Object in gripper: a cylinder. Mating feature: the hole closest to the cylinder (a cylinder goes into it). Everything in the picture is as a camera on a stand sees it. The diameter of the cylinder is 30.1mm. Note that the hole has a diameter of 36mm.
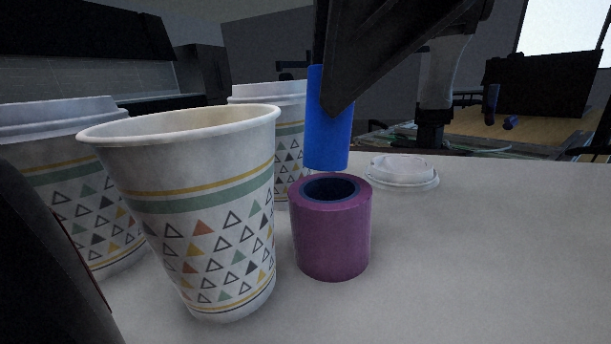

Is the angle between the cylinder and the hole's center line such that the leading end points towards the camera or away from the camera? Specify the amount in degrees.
5.8 deg towards
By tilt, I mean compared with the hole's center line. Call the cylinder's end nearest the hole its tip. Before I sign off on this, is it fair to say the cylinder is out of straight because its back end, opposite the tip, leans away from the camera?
Yes
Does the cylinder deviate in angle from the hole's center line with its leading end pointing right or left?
left
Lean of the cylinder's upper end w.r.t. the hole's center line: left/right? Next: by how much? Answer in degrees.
7.1 deg right
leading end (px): [324, 165]
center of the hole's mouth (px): [329, 188]
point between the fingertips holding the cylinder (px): [319, 109]
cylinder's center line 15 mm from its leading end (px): [326, 142]
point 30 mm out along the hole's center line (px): [327, 146]
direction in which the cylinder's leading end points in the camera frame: [-0.06, 0.96, 0.29]
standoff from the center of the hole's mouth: 17 mm
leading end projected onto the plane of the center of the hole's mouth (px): [325, 188]
